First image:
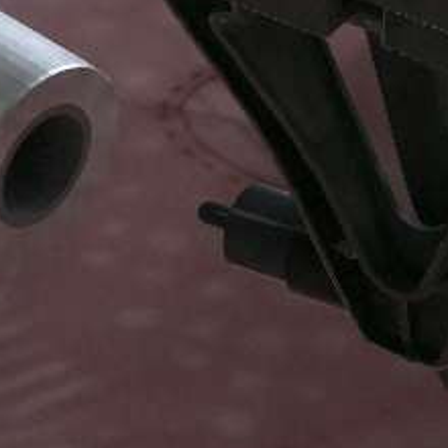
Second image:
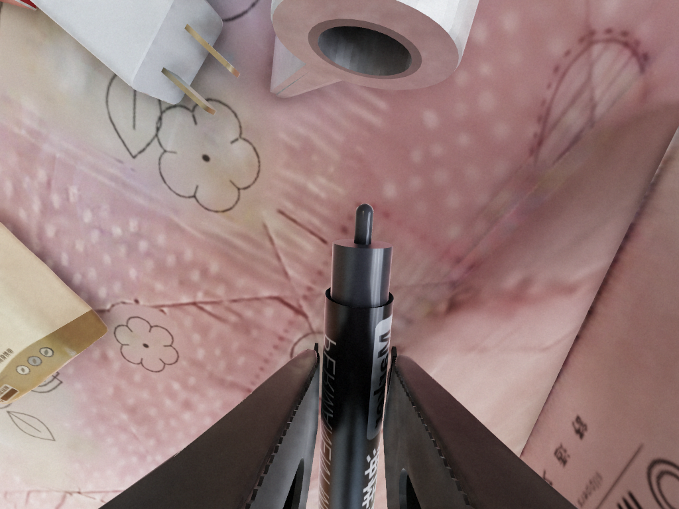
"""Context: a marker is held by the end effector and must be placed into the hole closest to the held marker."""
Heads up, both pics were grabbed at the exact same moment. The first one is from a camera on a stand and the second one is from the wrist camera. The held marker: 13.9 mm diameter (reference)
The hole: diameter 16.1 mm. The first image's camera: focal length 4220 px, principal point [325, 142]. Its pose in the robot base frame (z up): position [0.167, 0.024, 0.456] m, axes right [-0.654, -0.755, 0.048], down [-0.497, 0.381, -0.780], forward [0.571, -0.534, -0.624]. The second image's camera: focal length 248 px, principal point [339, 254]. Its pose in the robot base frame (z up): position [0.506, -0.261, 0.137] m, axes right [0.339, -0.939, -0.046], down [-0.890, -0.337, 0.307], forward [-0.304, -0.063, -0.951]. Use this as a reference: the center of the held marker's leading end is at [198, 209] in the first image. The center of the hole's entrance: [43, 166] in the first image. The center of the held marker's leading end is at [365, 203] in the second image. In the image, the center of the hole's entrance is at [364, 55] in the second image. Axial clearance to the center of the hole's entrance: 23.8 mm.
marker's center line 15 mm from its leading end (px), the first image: [292, 240]
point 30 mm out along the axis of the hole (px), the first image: [204, 263]
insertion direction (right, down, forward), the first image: [-0.76, -0.44, 0.49]
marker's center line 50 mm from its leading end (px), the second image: [350, 425]
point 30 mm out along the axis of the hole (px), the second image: [330, 225]
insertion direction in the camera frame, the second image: [0.20, -0.93, -0.31]
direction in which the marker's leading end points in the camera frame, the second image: [0.05, -0.98, -0.20]
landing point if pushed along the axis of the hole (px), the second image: [399, 55]
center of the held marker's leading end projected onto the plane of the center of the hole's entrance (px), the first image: [71, 133]
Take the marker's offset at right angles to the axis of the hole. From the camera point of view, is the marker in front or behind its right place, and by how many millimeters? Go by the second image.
In front, 2.5 mm
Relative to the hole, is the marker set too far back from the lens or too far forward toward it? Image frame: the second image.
Too far forward toward the lens, 2.5 mm.
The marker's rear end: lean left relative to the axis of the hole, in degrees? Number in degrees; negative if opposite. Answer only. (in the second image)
-9
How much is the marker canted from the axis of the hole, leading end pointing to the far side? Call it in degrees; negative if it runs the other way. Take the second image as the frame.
6
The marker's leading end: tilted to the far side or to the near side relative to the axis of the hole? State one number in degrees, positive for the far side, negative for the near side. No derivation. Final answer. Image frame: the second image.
6
